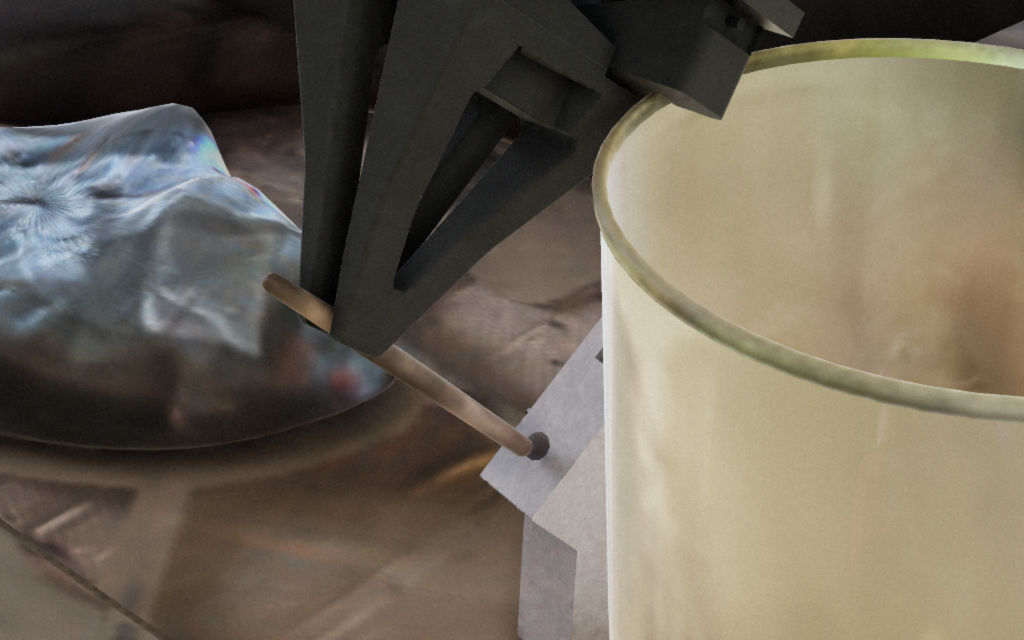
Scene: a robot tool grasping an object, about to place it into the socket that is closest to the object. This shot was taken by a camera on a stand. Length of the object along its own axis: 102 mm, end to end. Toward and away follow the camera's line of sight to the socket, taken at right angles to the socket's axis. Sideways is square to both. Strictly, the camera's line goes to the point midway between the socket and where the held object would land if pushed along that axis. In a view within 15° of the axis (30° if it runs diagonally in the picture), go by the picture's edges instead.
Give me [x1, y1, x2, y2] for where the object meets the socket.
[460, 390, 570, 500]
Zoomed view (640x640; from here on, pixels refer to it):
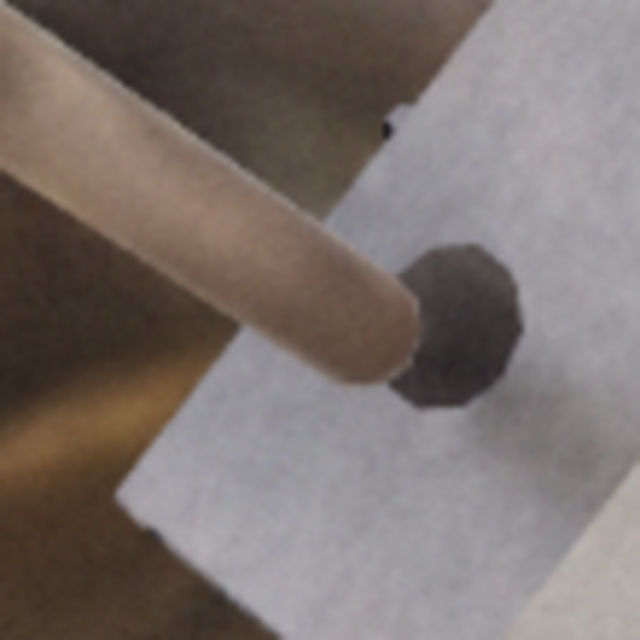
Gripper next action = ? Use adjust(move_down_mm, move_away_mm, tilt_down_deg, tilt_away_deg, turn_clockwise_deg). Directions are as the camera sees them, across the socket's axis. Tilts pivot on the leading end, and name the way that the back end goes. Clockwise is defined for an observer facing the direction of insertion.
adjust(-1.9, 0.2, -1, 0, 0)
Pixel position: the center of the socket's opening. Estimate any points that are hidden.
(446, 328)
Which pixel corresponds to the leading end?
(391, 347)
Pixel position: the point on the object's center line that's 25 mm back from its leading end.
(57, 128)
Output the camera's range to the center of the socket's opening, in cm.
59.7 cm
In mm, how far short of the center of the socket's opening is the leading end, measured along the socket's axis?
2.5 mm
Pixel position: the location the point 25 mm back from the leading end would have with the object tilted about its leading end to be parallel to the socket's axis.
(68, 119)
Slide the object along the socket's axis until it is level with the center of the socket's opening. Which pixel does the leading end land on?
(422, 369)
